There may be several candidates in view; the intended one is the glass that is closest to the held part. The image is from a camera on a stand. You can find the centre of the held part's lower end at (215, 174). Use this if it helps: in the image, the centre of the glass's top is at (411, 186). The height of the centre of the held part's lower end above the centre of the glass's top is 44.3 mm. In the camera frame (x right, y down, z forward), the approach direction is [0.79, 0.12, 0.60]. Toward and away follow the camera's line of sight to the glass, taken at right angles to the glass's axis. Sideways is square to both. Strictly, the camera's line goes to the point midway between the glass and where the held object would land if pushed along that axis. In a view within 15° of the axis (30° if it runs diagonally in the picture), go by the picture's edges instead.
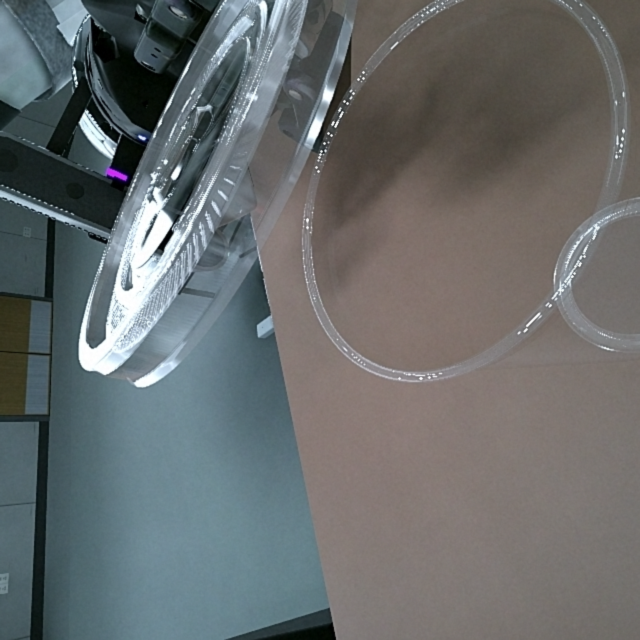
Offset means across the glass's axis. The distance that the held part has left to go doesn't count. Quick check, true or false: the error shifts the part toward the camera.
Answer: False

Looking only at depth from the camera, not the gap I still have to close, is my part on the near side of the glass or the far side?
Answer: It's on the far side.

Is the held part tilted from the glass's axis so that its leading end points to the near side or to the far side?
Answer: Near side

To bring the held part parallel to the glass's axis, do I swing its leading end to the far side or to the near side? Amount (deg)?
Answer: Far side, 9.8°

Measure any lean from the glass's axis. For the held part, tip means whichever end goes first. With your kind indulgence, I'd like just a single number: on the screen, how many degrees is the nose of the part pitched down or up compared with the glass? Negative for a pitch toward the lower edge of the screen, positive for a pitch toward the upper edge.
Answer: -10.7°

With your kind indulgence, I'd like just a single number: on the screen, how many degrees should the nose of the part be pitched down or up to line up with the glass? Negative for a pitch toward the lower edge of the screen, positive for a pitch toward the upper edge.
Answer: +10.7°
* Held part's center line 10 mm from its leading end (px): (174, 151)
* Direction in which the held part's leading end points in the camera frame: [0.79, 0.35, 0.50]
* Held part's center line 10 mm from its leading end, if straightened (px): (172, 160)
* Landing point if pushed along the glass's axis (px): (358, 220)
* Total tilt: 14.5°
